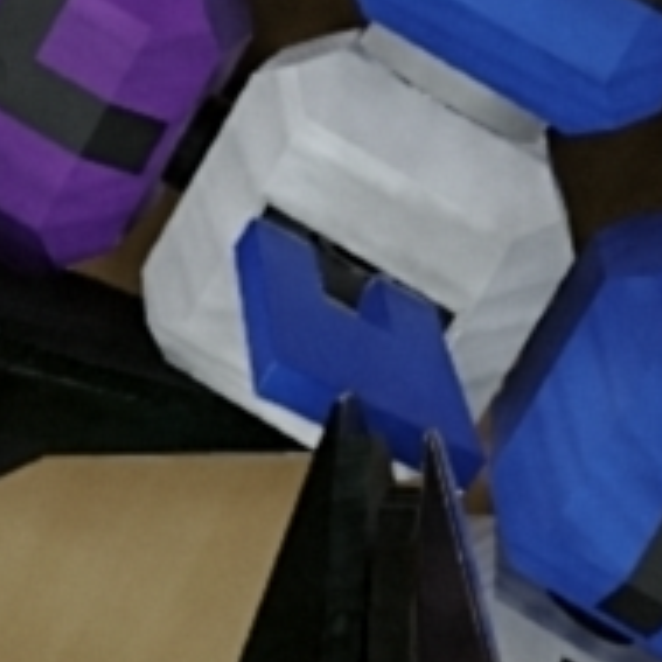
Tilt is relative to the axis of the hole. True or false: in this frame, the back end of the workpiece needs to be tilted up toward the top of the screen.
True

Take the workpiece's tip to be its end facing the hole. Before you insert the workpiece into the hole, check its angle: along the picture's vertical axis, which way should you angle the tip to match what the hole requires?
Down

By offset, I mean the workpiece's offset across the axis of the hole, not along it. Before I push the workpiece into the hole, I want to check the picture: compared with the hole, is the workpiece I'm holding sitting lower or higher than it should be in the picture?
higher

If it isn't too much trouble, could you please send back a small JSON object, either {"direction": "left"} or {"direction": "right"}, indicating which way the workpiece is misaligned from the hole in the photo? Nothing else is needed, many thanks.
{"direction": "left"}

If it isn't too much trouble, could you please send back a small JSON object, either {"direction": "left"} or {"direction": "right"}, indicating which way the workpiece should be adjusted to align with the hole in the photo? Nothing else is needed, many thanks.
{"direction": "right"}

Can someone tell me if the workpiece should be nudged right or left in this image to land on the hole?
It should be nudged right.

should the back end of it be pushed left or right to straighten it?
left

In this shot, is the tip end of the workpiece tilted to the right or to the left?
It's tilted to the left.
